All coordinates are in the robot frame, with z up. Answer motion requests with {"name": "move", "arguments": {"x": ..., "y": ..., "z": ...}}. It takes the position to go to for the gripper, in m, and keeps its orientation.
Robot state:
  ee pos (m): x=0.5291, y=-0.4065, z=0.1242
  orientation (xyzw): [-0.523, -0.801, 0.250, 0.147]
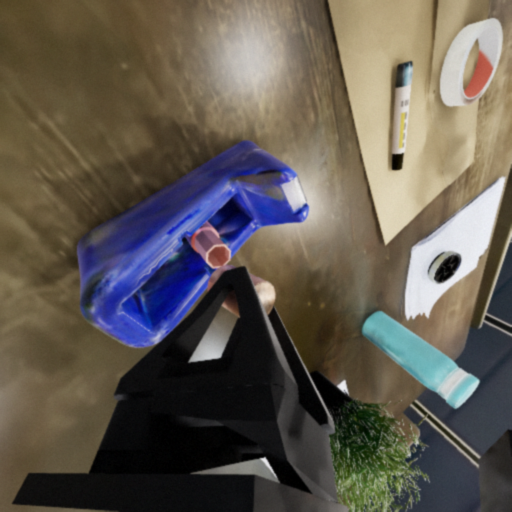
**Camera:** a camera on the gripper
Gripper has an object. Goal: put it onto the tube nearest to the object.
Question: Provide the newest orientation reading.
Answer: [-0.523, -0.801, 0.250, 0.147]
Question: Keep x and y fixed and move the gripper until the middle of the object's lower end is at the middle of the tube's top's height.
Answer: {"name": "move", "arguments": {"x": 0.5291, "y": -0.4065, "z": 0.0981}}
